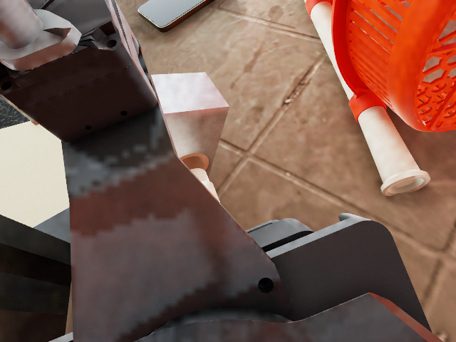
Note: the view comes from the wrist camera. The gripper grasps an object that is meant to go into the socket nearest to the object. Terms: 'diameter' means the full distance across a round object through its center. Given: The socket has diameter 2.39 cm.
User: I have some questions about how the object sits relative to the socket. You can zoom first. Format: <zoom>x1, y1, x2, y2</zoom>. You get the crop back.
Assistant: <zoom>130, 120, 230, 220</zoom>
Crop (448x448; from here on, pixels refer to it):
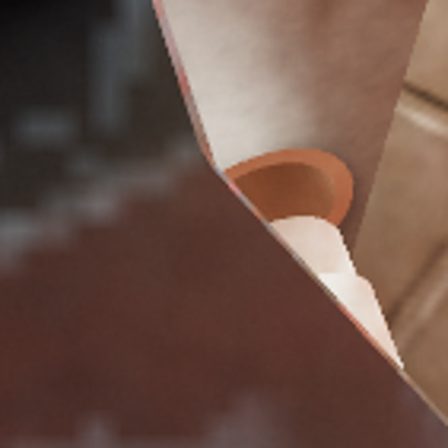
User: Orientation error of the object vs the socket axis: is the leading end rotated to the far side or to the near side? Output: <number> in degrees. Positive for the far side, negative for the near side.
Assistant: -7
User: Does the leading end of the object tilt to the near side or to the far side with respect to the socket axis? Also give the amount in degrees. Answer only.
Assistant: 7° to the near side
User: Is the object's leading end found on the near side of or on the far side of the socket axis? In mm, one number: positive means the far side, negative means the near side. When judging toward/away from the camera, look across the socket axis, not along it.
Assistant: -3
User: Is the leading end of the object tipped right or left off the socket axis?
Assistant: right
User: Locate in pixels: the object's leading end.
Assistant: (276, 250)
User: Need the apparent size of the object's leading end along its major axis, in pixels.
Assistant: 131
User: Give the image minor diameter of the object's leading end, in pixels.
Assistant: 58
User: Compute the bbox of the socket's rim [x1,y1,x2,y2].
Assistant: [185, 163, 335, 270]
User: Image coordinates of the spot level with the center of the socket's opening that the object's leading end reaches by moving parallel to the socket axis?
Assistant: (255, 209)
